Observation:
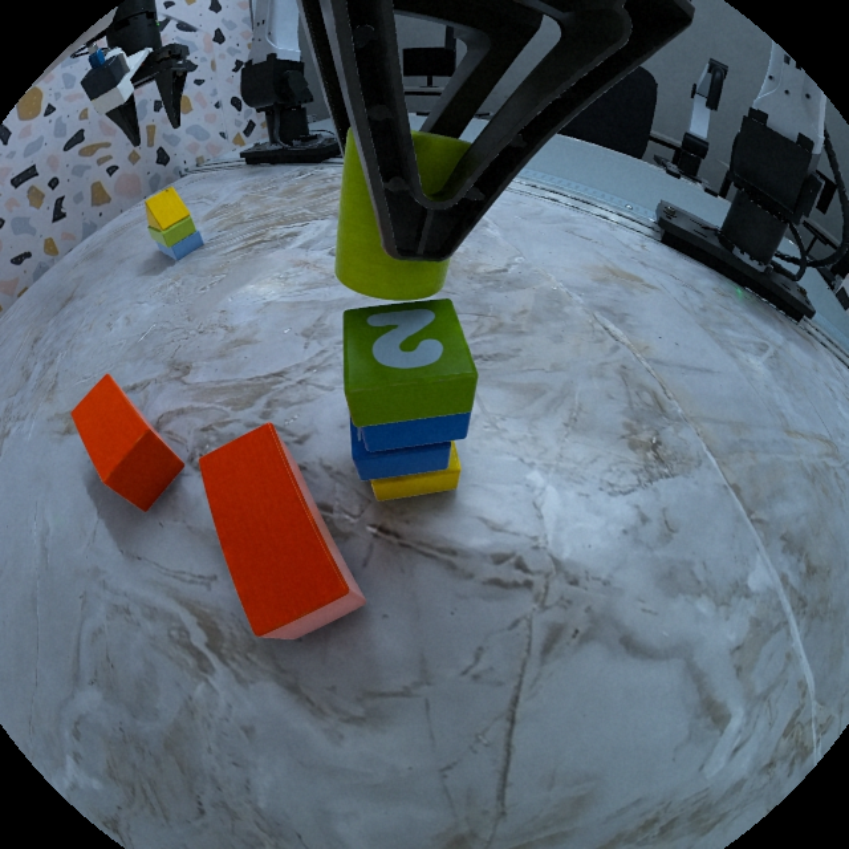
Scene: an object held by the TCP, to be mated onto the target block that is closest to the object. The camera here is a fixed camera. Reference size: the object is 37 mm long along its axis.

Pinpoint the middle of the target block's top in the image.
(404,336)
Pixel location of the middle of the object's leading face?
(389,275)
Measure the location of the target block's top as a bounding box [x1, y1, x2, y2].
[341, 295, 481, 392]
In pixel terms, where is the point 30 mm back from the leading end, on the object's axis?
(408,162)
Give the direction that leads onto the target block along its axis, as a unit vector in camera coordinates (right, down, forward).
[0.00, 0.56, 0.83]
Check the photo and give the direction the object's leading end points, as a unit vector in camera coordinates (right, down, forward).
[-0.18, 0.65, 0.74]
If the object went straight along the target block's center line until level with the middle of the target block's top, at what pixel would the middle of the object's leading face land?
(390,292)
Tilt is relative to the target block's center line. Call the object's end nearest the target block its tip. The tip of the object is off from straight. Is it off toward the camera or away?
toward
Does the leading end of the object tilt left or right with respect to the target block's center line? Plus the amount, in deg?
Left, 11 degrees
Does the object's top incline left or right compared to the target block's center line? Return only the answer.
Right
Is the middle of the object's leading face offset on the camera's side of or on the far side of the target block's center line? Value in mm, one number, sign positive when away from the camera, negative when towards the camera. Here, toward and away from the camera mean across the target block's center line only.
18
